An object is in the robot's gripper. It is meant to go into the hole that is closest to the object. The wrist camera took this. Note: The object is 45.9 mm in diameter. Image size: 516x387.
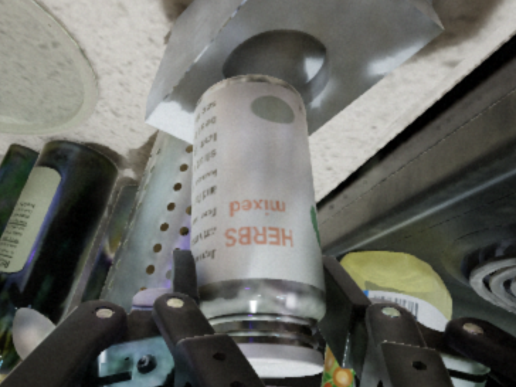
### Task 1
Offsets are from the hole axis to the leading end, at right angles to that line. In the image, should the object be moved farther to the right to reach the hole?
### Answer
Yes
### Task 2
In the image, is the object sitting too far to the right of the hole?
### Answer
No
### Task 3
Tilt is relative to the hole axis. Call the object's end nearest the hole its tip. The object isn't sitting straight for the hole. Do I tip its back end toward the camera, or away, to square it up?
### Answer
Toward
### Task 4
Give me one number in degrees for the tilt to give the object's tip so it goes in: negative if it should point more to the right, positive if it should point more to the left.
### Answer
+2°
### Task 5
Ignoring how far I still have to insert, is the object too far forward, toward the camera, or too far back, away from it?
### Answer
It's too far back.
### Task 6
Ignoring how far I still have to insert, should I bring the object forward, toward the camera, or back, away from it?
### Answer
I should bring it forward.
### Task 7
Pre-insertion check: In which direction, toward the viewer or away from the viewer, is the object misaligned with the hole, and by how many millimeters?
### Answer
Away from the viewer, 2.5 mm
